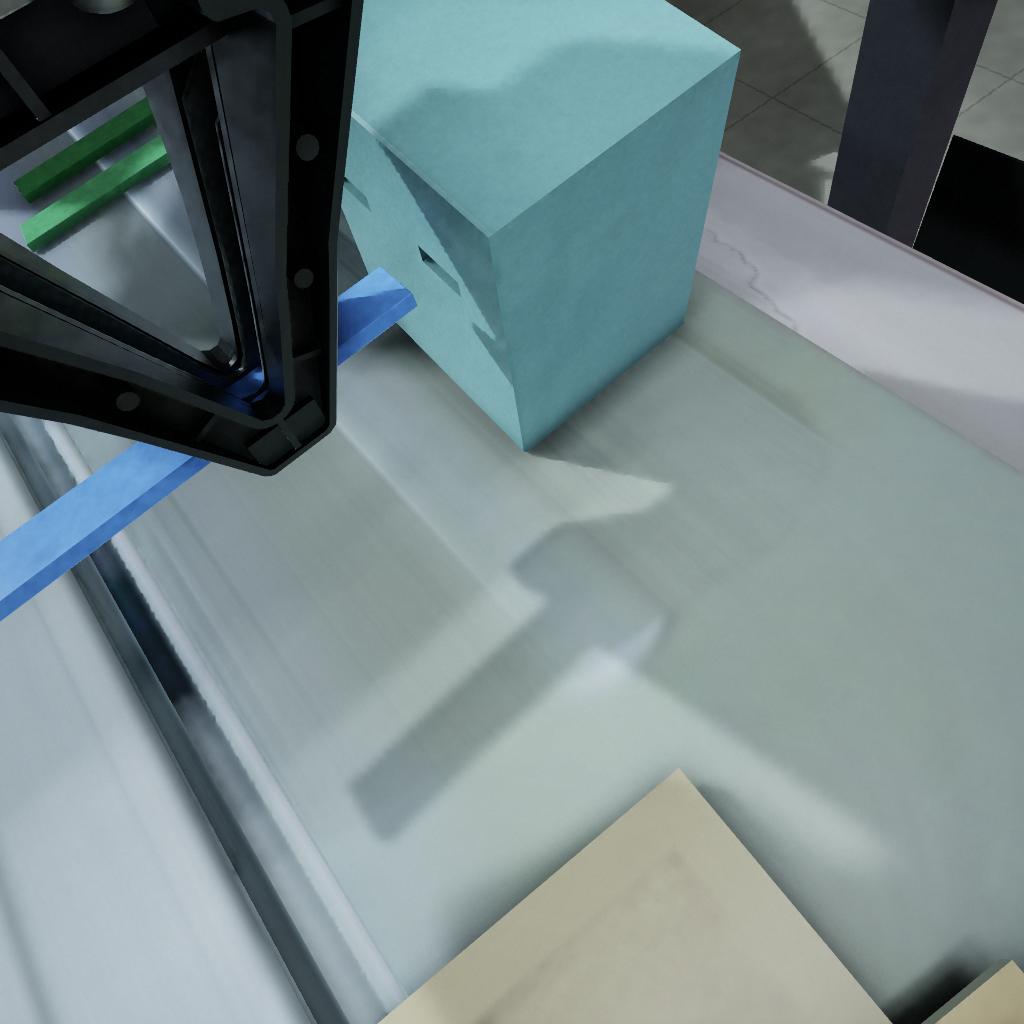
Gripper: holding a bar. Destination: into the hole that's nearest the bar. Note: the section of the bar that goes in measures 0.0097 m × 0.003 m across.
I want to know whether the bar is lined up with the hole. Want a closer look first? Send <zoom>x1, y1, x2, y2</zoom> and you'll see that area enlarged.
<zoom>340, 160, 530, 350</zoom>
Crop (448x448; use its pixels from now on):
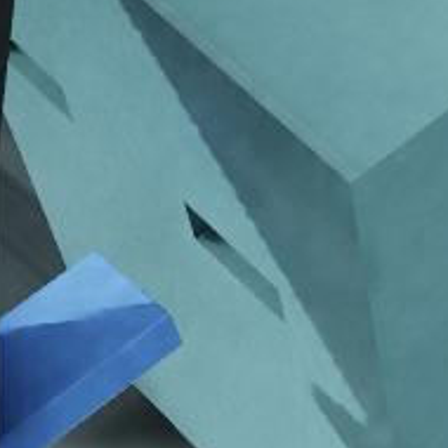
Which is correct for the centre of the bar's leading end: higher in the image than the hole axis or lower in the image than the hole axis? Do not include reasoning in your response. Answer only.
Higher
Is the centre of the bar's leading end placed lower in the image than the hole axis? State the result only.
No
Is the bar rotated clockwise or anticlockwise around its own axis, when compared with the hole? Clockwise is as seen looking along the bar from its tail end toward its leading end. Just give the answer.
Anticlockwise
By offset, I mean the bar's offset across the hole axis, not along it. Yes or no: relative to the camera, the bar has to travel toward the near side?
No
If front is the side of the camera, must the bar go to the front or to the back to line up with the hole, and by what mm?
To the back, 1.2 mm.
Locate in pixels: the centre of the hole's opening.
(235, 263)
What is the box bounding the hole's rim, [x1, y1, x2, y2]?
[183, 200, 286, 325]
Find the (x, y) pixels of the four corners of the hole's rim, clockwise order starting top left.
(183, 200), (278, 289), (286, 325), (194, 238)
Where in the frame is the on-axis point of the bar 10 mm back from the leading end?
(22, 381)
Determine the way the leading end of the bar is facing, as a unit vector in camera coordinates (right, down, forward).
[0.75, -0.63, 0.19]
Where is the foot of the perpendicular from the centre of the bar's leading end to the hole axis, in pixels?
(154, 323)
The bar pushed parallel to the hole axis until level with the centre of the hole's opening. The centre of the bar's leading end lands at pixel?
(222, 235)
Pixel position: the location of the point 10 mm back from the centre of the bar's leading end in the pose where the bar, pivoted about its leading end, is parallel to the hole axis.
(22, 382)
